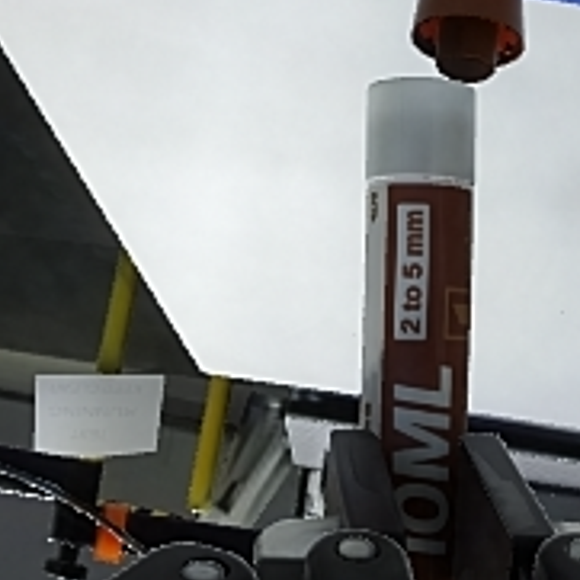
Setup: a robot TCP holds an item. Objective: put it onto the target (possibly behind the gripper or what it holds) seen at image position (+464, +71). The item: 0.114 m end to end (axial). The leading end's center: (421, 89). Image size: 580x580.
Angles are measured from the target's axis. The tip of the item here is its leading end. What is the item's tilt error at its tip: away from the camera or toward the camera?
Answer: The tip is off by 13° toward the camera.
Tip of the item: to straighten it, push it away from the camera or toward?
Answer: Away
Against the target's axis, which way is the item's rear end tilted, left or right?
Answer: Right
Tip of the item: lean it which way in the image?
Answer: Right
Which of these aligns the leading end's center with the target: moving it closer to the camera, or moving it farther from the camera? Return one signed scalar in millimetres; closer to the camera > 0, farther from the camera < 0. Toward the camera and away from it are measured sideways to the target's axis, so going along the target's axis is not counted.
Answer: 0.7
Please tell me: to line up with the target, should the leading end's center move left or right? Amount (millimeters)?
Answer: 6.7 mm right
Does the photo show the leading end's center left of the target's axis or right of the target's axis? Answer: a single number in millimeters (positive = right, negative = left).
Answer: -6.7
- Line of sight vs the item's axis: 77°
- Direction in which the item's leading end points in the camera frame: [0.03, -1.00, -0.07]
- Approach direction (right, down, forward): [0.17, -0.98, 0.13]
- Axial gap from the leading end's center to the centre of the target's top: 3.9 mm
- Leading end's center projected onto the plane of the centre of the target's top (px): (423, 67)
